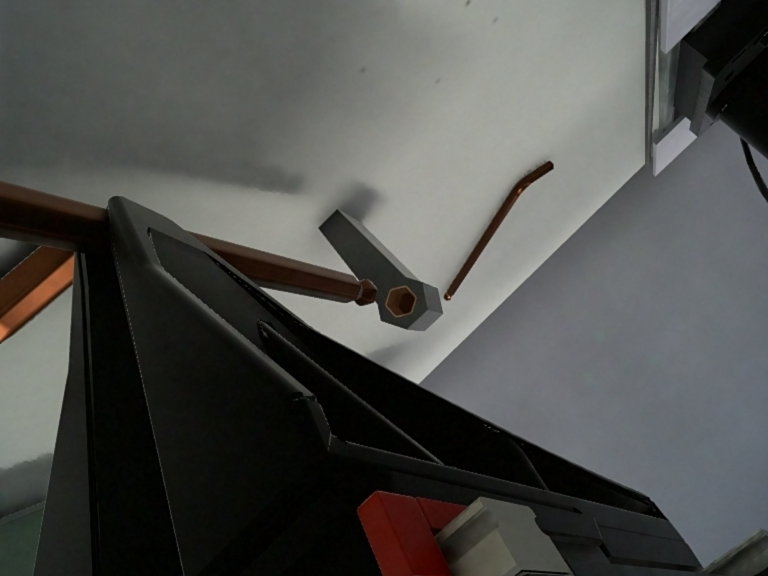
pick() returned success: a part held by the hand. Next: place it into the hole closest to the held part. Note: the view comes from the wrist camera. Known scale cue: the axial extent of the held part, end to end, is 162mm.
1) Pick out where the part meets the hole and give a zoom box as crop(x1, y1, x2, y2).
crop(310, 240, 440, 370)
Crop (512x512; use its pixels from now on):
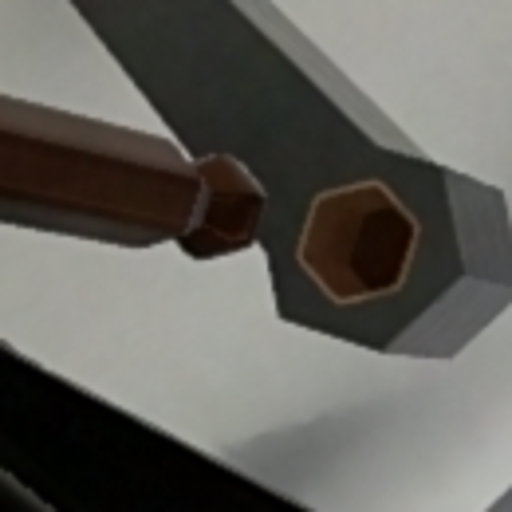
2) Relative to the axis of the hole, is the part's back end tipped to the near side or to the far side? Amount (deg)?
Far side, 13 degrees
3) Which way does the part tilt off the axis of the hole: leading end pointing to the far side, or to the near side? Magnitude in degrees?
Near side, 13 degrees
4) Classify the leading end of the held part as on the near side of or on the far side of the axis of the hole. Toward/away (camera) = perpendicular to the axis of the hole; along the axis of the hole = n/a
Far side
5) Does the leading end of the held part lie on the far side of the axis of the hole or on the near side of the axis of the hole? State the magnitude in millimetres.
Far side, 3 mm
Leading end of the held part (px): [237, 213]
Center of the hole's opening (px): [357, 242]
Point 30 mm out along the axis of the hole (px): [259, 216]
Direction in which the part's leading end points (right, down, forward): [0.48, 0.13, 0.87]
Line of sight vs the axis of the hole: 15 degrees
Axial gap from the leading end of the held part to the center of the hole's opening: 25 mm
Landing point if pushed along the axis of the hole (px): [322, 235]
